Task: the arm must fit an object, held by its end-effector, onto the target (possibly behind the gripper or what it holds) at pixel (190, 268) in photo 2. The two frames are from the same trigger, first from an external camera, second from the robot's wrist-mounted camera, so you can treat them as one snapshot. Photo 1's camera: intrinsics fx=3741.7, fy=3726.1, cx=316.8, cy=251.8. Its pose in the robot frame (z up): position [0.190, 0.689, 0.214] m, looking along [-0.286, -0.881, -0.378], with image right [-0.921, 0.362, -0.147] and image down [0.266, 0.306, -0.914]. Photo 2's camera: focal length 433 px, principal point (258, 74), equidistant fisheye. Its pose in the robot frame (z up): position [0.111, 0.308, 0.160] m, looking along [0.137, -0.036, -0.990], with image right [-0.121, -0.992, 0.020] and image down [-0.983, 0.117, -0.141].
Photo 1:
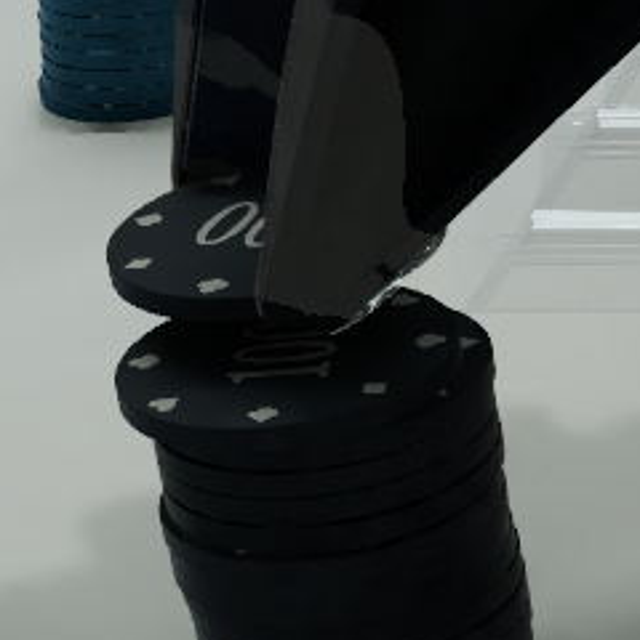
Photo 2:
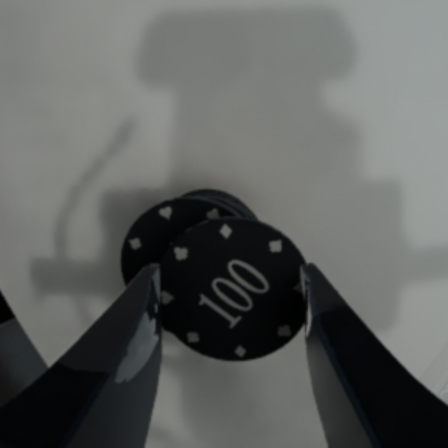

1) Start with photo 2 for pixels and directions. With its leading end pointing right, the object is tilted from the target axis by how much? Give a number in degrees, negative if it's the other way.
0.9

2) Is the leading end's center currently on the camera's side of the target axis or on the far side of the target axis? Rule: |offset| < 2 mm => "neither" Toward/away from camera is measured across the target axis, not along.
neither
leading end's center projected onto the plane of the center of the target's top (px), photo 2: (234, 280)
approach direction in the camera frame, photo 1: [0.15, 0.91, 0.38]
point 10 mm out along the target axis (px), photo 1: (272, 268)
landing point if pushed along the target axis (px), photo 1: (288, 307)
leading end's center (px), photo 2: (233, 290)
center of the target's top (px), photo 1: (285, 350)
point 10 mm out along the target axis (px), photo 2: (185, 280)
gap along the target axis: 7 mm
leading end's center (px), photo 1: (278, 248)
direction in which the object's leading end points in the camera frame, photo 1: [0.16, 0.91, 0.39]

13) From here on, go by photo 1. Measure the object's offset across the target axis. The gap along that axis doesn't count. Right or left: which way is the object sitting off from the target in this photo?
right
